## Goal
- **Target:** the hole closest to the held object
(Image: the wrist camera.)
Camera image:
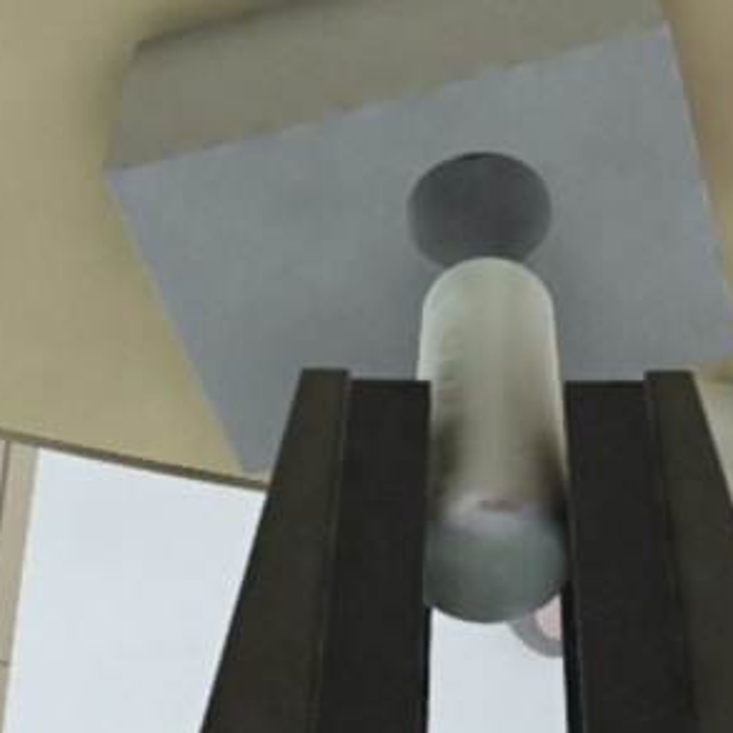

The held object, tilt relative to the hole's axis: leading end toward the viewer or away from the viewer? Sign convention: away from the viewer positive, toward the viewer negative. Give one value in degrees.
8
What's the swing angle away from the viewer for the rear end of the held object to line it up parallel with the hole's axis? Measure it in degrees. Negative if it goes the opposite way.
8
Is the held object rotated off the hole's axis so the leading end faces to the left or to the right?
Right
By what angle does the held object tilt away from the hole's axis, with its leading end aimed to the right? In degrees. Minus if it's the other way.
3
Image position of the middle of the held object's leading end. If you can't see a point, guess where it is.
(488, 309)
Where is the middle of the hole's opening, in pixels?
(479, 214)
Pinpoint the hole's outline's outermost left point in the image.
(406, 224)
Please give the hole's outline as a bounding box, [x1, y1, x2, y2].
[406, 152, 552, 273]
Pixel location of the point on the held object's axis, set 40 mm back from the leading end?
(497, 514)
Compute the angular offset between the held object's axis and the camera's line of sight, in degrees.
29°
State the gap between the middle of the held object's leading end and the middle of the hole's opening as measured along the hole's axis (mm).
19.4 mm
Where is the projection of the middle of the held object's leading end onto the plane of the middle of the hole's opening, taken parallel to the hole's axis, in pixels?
(475, 219)
